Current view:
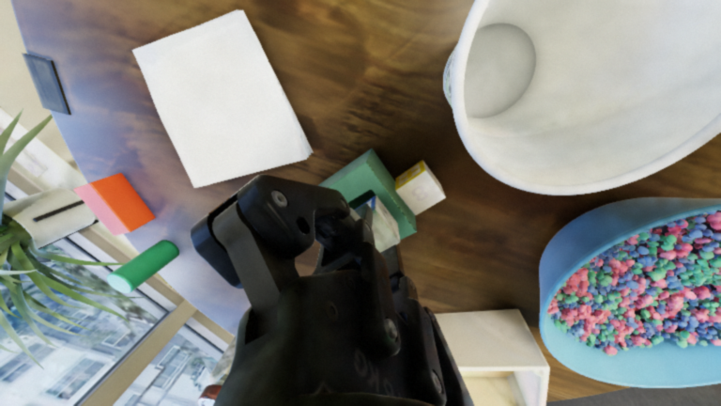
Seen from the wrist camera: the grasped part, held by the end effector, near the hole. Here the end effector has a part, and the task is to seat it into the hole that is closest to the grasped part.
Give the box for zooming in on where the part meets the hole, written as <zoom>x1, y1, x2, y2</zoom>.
<zoom>310, 130, 460, 280</zoom>
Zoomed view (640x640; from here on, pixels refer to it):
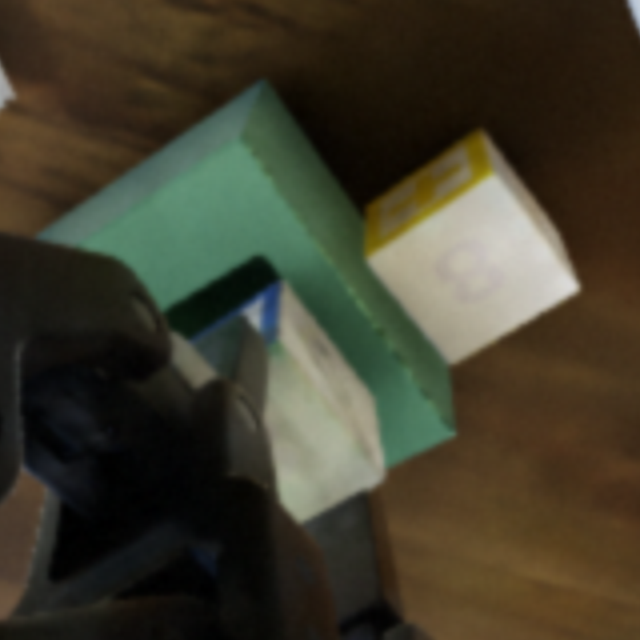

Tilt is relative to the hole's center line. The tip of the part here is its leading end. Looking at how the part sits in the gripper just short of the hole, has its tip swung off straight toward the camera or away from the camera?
Its tip has swung 8° away from the camera.

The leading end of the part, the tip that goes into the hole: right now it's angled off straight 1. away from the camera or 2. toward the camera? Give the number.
1
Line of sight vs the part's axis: 24°
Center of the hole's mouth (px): [239, 366]
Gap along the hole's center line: 3.2 mm
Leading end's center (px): [265, 379]

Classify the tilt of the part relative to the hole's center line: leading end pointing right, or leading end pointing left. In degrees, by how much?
Left, 2°
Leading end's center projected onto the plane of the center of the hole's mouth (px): [267, 371]
